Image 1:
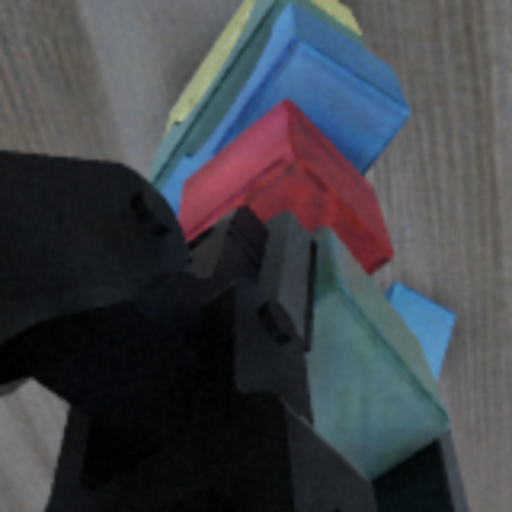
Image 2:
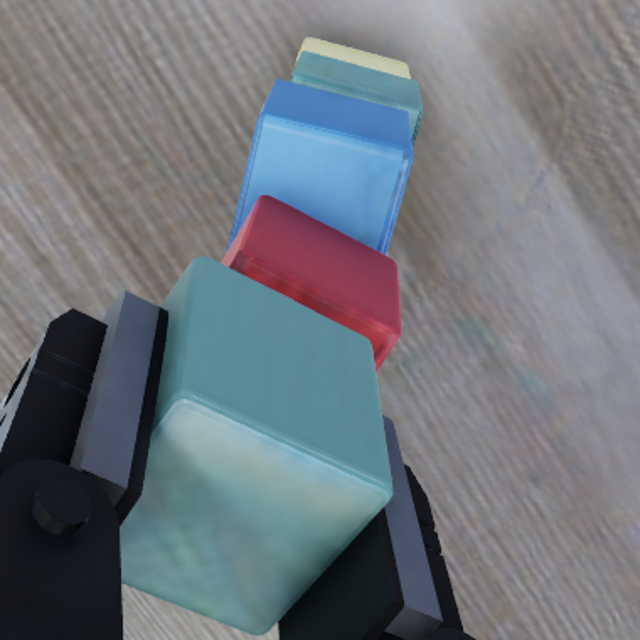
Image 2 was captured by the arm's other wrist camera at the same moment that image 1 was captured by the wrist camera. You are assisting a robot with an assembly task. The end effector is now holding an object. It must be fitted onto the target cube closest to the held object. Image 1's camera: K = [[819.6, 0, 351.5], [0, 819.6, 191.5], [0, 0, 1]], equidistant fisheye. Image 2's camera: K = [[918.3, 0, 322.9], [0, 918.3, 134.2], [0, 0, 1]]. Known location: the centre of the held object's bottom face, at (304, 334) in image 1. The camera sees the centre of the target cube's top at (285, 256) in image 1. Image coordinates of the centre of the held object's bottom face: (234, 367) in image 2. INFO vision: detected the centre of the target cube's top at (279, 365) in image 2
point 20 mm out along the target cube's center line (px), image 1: (290, 320)
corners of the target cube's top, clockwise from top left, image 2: (241, 250), (402, 334), (315, 472), (161, 395)
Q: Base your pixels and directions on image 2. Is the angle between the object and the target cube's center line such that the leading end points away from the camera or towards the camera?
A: towards
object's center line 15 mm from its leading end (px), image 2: (227, 442)
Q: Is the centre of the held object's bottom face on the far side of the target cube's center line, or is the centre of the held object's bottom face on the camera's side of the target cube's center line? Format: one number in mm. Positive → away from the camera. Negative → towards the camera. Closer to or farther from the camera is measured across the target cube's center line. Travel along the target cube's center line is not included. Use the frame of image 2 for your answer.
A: -5.3
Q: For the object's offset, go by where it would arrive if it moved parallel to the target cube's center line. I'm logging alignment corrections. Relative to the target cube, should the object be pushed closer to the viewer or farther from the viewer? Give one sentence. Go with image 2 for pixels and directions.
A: It should be pushed farther from the viewer.
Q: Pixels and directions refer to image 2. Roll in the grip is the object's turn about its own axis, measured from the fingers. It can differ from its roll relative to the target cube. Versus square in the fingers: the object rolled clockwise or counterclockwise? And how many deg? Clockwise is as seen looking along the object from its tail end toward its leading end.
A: 0.7° clockwise
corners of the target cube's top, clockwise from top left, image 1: (171, 253), (294, 152), (397, 259), (277, 348)
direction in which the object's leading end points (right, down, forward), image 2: [-0.03, -0.43, 0.90]
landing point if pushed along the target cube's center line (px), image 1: (299, 294)
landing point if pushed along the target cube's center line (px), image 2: (246, 327)
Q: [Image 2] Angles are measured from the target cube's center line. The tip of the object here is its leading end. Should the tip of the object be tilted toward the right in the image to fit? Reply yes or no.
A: yes
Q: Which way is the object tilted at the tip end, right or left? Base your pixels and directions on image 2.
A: Left
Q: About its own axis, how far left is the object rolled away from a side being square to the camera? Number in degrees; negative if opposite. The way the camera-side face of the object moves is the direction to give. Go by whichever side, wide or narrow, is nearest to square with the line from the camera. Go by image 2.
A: -27.0
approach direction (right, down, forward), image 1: [-0.12, -0.44, 0.89]
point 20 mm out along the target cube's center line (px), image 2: (265, 438)
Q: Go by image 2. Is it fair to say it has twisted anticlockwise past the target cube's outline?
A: No
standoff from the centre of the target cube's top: 12.7 mm
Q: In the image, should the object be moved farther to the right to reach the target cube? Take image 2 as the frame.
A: Yes
